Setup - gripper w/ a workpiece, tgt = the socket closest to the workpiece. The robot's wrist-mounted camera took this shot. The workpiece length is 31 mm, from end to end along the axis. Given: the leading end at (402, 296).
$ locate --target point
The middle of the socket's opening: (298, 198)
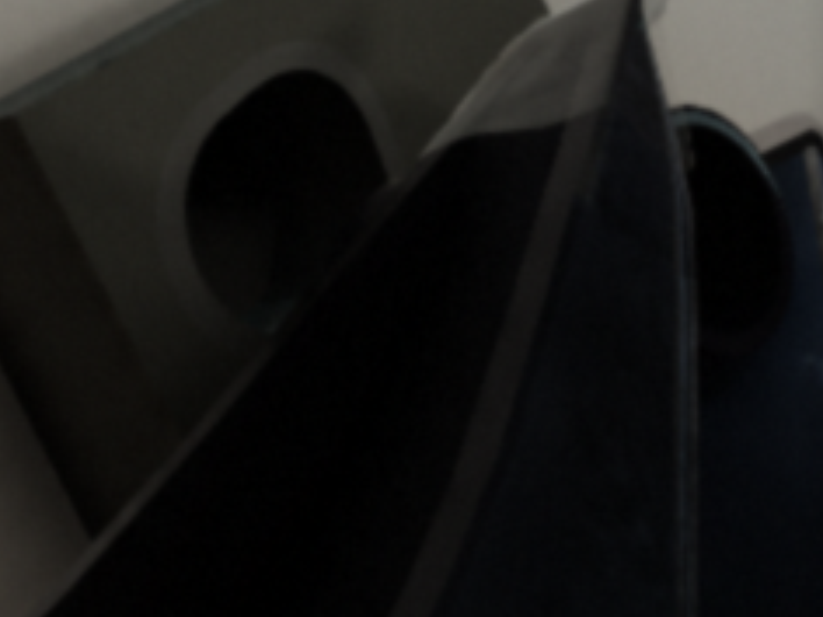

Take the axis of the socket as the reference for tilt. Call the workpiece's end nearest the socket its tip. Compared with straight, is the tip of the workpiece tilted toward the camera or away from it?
The tip is tilted 4° toward the camera.
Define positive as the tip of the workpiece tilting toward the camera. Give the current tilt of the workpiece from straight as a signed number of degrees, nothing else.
4
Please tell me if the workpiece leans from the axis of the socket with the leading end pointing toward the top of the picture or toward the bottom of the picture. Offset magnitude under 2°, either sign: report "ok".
Down
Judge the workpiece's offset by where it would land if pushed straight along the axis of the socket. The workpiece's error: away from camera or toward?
Away from the camera.
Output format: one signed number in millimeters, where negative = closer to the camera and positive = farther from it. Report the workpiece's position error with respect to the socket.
4
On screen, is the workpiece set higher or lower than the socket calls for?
lower
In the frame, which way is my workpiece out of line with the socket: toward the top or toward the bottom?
bottom
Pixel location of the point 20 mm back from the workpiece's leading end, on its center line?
(592, 246)
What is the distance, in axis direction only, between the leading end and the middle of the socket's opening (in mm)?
7
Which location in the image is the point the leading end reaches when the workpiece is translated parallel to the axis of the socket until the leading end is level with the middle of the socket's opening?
(349, 300)
